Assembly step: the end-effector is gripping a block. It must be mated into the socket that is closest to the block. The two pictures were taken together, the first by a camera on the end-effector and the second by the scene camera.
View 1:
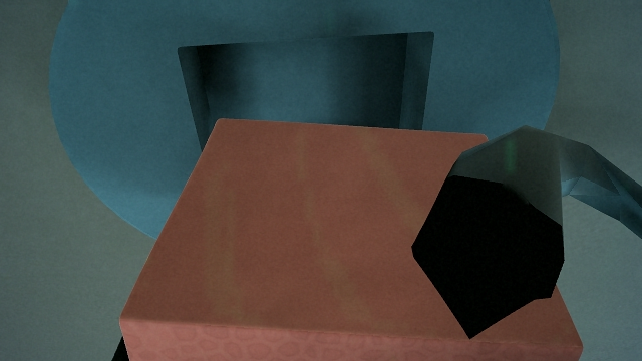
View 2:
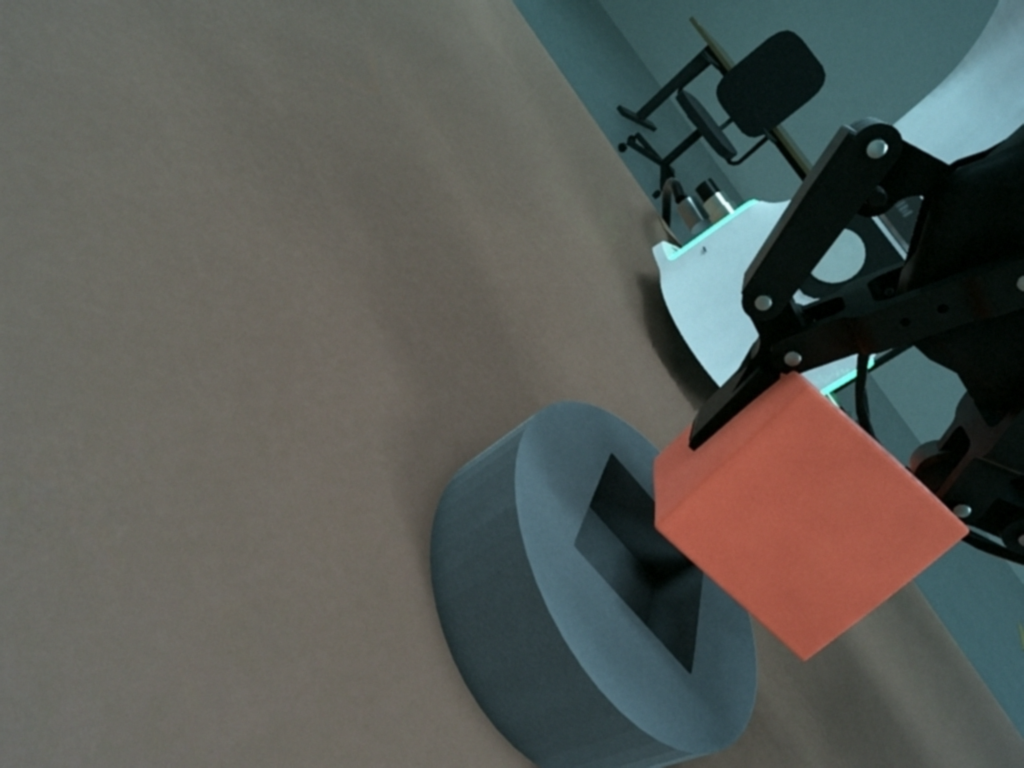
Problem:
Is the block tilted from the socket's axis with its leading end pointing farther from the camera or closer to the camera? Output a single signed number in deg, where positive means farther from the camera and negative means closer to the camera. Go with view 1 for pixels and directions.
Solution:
+15

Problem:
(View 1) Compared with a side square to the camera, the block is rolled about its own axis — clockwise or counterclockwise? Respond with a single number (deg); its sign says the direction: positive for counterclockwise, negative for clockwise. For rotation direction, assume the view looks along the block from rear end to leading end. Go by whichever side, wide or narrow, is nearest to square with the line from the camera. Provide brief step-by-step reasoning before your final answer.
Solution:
Across its leading end, its midline runs from (225, 225) to (468, 238)
Square to the camera, that would run from (226, 227) to (469, 236)
So it's rolled about 1° clockwise
Answer: -1

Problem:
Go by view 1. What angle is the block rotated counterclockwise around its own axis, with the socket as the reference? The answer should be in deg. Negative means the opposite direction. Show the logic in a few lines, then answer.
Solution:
Across its leading end, its midline runs from (225, 225) to (468, 238)
Matched to the socket, that would run from (226, 229) to (469, 233)
So it's rolled about 3° clockwise
Answer: -3

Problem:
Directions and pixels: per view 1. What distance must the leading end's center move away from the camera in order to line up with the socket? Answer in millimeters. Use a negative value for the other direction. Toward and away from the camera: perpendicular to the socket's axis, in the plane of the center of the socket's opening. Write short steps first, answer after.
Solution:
View 1: leading end at (346, 231), socket at (312, 135)
View 2: leading end at (718, 548), socket at (647, 553)
Let g be the gap along the axis, d the offset away from view 1's camera, and s the offset to the right in view 1
s ≈ 5.3 mm
In view 1 it looks 24.8 mm out along the axis: 0.68 g + 0.74 d - 0.02 s = 24.8
In view 2 it looks 22.4 mm out along the axis: 0.87 g - 0.41 d + 0.27 s = 22.4
Solving: g = 27.9 mm, d = 8.0 mm
Answer: -8.0

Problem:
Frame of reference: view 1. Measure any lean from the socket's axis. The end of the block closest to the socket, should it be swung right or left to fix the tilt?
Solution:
It should be swung left.

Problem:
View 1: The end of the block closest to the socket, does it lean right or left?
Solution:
It leans right.

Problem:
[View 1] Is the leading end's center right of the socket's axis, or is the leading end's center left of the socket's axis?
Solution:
Right

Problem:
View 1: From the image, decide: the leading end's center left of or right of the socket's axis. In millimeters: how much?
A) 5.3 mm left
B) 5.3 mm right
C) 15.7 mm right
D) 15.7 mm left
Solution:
B
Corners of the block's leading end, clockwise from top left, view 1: (216, 116), (492, 130), (449, 323), (233, 310)
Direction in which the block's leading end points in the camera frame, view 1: [0.06, -0.54, 0.84]
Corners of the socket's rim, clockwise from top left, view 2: (611, 451), (706, 560), (691, 675), (572, 545)
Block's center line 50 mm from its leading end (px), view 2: (833, 448)
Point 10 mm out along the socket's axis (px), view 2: (668, 542)
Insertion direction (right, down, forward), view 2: [-0.67, 0.52, 0.52]
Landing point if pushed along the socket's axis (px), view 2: (654, 578)
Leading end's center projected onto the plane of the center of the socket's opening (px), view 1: (334, 153)

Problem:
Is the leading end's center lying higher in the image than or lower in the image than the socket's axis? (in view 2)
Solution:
Lower

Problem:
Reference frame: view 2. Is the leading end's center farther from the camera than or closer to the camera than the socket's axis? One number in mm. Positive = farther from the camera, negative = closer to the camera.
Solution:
-3.8

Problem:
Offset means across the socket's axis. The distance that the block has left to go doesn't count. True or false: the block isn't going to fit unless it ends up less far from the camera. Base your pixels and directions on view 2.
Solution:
False
